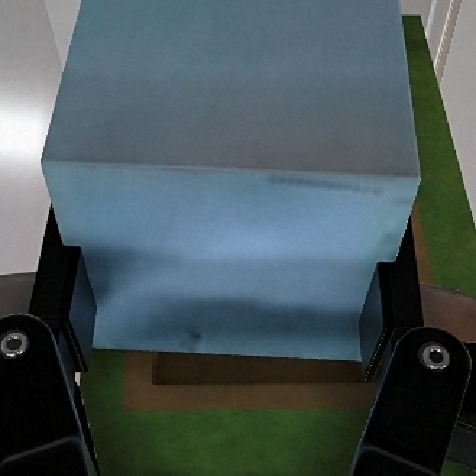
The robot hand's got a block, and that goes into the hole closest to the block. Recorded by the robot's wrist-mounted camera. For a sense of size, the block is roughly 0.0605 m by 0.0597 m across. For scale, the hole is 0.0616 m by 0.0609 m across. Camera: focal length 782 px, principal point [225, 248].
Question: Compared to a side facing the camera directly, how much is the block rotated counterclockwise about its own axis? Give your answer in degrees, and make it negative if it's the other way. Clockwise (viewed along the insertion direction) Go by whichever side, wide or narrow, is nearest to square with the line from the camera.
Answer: -1.8
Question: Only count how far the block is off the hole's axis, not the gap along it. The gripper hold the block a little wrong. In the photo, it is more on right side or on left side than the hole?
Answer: Left side
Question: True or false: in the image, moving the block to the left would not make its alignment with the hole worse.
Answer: False
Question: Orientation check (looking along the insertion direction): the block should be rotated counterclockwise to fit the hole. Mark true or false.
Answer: True
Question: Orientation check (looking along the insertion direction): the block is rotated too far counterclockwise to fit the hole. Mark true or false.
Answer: False
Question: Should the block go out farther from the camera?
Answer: No
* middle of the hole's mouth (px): [281, 269]
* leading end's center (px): [234, 243]
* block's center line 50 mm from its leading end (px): [237, 87]
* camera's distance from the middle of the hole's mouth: 19.1 cm
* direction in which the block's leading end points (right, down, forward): [0.00, 0.58, 0.81]
